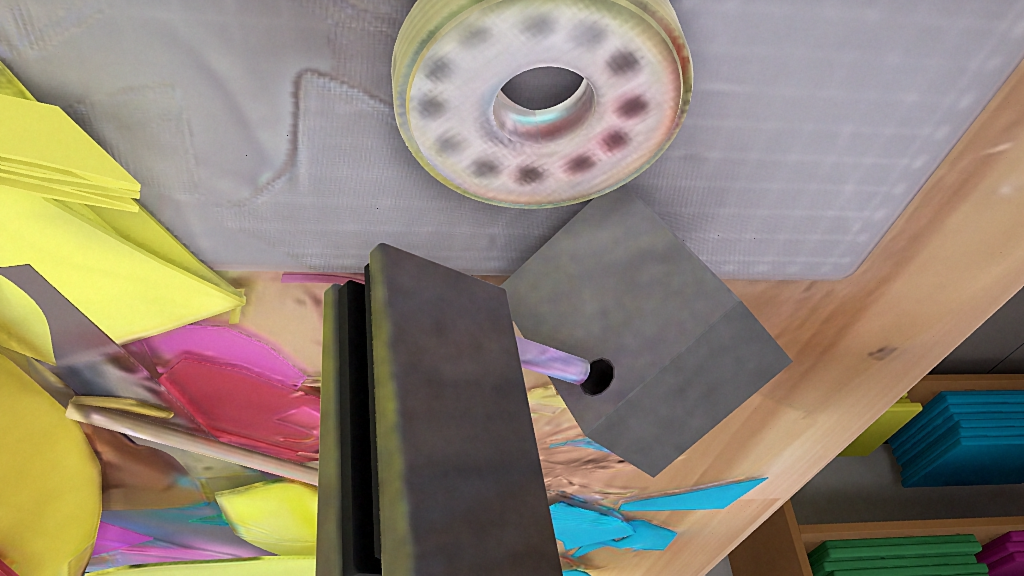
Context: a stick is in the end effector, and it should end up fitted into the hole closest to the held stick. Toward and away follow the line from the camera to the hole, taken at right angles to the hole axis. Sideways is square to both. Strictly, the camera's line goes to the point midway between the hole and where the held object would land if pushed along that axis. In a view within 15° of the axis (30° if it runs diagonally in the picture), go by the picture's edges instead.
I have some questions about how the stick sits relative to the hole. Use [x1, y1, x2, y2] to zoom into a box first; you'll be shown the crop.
[490, 300, 640, 450]
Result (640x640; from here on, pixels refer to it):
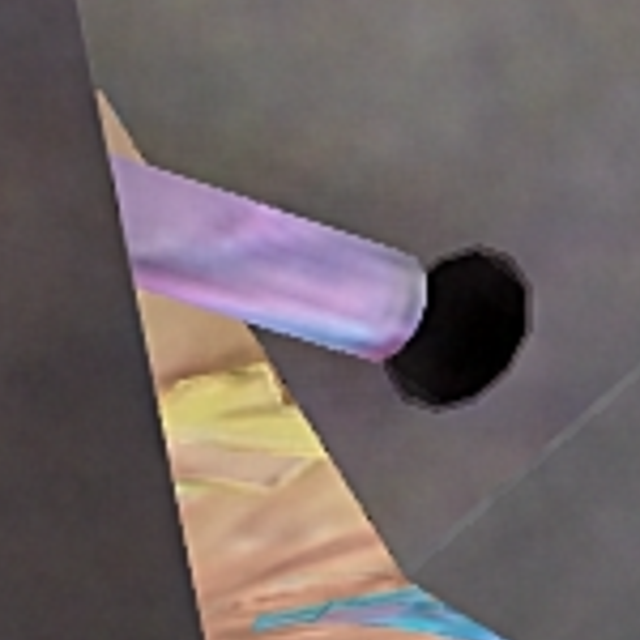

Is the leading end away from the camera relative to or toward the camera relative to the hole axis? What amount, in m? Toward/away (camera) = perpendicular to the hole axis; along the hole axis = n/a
0.003 m away

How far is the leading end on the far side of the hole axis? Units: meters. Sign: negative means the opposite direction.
0.003

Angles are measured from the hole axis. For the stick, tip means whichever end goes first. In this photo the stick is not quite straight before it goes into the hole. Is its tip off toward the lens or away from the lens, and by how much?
Toward the lens, 5.0°

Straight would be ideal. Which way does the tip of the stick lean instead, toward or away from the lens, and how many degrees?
Toward the lens, 5.0°

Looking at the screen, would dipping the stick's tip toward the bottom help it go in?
Yes
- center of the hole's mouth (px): [457, 328]
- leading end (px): [387, 306]
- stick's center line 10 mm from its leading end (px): [253, 262]
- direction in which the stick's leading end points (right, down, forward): [0.73, 0.29, 0.62]
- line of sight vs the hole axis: 37.4°
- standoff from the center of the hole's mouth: 0.001 m
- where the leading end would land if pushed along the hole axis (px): [401, 316]
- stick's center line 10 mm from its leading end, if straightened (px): [285, 233]
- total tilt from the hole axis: 13.3°
